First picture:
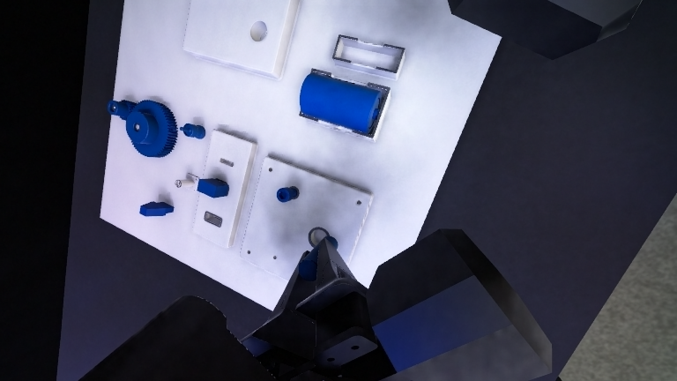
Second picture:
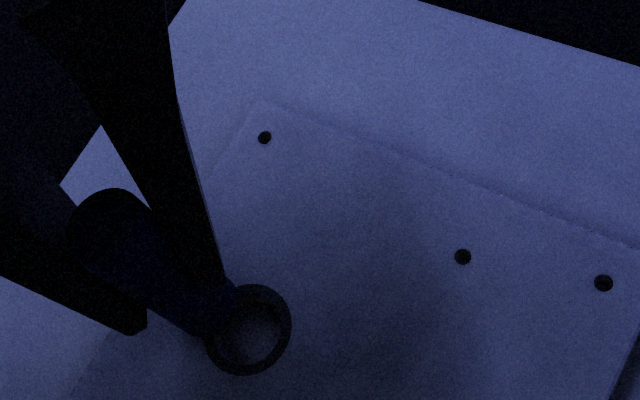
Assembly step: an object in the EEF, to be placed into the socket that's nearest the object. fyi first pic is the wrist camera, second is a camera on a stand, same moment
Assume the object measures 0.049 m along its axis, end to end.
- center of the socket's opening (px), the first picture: (319, 238)
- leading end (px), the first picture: (329, 244)
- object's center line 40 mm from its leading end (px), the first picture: (313, 264)
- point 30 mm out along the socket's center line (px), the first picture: (306, 250)
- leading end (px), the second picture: (207, 305)
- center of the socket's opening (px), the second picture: (246, 328)
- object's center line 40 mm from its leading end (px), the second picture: (126, 244)
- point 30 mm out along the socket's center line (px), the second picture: (194, 291)
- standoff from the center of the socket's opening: 1.6 mm
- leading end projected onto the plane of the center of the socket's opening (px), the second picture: (210, 307)
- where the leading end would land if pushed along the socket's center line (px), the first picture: (330, 243)
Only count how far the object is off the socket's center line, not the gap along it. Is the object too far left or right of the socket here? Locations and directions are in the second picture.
left
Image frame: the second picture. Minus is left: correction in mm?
9.7 mm
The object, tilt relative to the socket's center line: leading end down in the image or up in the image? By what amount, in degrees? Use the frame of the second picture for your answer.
down, 1 degree
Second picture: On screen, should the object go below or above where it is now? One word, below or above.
below
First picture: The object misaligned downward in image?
Yes
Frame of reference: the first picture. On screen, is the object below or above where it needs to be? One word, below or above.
below
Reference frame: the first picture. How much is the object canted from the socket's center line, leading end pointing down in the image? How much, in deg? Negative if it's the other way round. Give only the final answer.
-1
